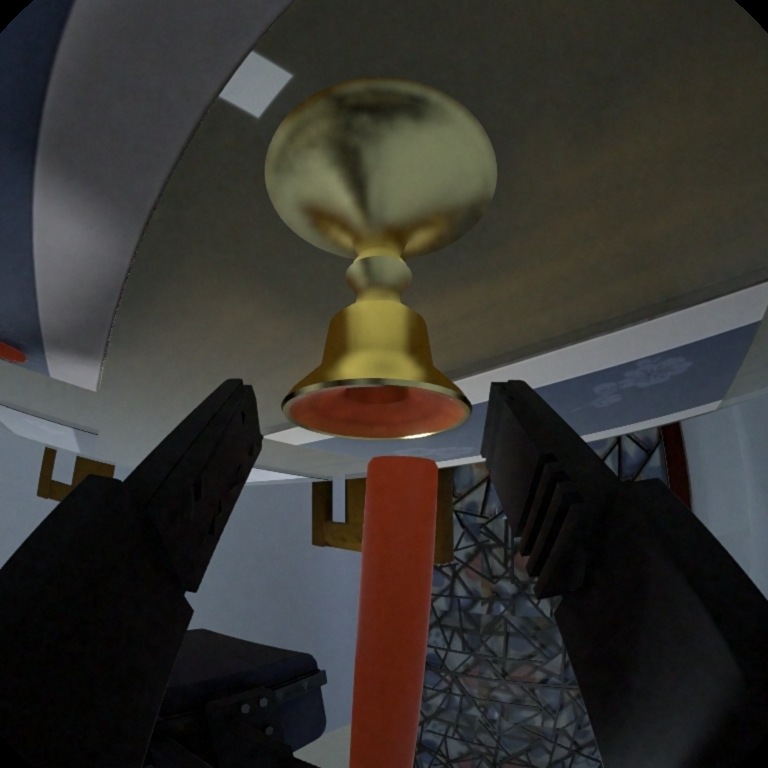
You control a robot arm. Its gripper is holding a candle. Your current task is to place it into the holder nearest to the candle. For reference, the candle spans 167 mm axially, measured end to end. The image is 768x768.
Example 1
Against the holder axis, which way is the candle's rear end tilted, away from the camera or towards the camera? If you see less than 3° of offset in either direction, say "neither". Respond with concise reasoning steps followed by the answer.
Leading end at (403, 460)
50 mm back along its center line: (384, 732)
If it were straight, that would be at (401, 737)
The difference has a component of 4.5 px away from the camera
At about 2.81 px/mm, that's 4.5 / 2.81 = 1.6 mm
Its rear end leans asin(1.6 / 50) = 2° that way, so its leading end points towards the camera
=> neither

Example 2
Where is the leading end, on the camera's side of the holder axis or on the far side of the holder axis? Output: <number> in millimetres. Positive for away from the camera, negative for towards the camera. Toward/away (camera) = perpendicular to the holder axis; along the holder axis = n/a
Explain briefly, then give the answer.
Leading end at (403, 460), holder at (376, 419)
Gap along the axis ≈ 8.7 mm
Pushed straight in, it lands at (402, 410)
Its miss has a component of 8.6 px towards the camera
Scale that way ≈ 1.65 px/mm
Offset = 8.6 / 1.65 = 5.2 mm
=> -5.2

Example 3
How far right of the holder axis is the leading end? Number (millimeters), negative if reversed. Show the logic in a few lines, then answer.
Leading end at (403, 460), holder at (376, 419)
Gap along the axis ≈ 8.7 mm
Pushed straight in, it lands at (402, 410)
Its miss has a component of 26.2 px right
Scale that way ≈ 5.63 px/mm
Offset = 26.2 / 5.63 = 4.7 mm
=> +4.7
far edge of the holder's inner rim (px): (378, 438)
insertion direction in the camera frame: [0.01, -0.93, 0.37]
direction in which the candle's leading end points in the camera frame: [0.06, -0.94, 0.34]
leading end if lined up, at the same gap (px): (376, 465)
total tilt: 4°
